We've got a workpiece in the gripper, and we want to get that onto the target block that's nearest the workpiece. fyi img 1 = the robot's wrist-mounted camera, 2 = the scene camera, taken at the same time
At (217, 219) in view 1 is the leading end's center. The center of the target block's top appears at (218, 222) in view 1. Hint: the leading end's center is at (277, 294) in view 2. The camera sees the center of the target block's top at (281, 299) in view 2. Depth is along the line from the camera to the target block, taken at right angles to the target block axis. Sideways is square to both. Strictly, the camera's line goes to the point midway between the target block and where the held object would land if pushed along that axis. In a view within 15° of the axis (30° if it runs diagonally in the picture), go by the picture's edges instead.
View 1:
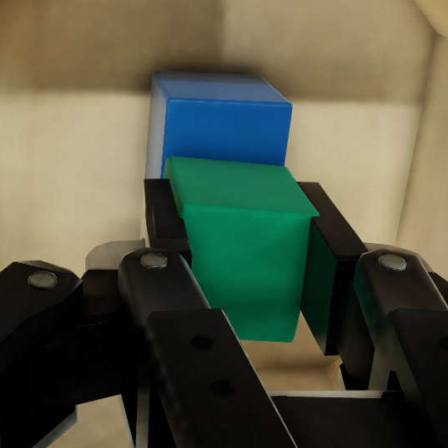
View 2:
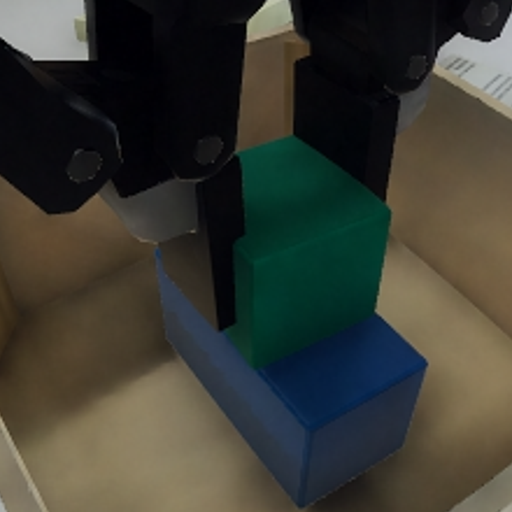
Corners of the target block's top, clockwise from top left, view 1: (166, 97), (295, 103), (263, 331), (148, 329)
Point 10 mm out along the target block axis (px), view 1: (225, 240)
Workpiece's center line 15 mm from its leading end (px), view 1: (229, 248)
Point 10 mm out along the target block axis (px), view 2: (282, 264)
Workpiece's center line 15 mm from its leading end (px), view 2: (278, 240)
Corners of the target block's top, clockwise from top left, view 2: (150, 248), (259, 201), (431, 361), (309, 434)
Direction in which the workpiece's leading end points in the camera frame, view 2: [0.06, 0.62, 0.78]
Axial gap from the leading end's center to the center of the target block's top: 0.0007 m
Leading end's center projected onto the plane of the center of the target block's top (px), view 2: (277, 297)
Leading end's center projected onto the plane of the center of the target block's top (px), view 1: (217, 218)

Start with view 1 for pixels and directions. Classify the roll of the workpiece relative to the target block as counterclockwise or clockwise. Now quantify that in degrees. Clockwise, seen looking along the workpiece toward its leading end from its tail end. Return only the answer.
3.5° clockwise

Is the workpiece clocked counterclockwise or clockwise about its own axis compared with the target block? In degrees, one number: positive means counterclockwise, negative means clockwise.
-3.5

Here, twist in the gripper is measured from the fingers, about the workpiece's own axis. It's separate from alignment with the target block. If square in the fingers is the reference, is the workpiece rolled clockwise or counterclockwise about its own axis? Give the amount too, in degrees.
5.1° clockwise

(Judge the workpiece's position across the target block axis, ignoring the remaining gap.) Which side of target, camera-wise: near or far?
Near.

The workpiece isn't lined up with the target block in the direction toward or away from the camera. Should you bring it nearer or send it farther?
Farther
